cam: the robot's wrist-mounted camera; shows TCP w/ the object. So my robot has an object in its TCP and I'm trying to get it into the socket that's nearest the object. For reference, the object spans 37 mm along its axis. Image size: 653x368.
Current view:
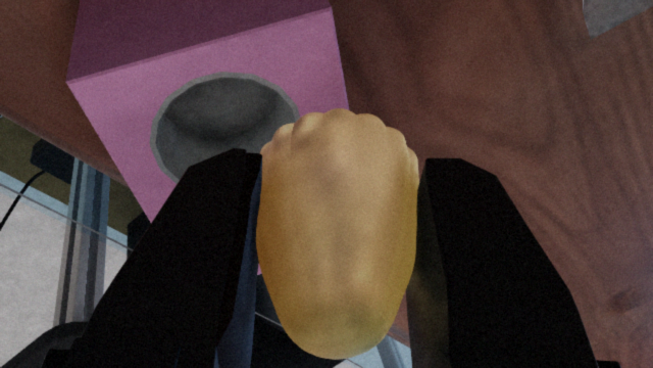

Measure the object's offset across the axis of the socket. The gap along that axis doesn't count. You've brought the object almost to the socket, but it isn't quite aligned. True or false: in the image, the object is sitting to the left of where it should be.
False
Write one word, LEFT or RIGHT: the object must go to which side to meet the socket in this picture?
LEFT
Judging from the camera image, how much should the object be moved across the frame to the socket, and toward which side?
19.4 mm toward the left
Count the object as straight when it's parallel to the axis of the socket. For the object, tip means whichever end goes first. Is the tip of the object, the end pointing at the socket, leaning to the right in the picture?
Yes
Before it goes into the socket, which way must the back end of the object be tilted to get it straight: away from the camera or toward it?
The back end must be tilted 5.9° away from the camera.
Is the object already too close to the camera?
Yes
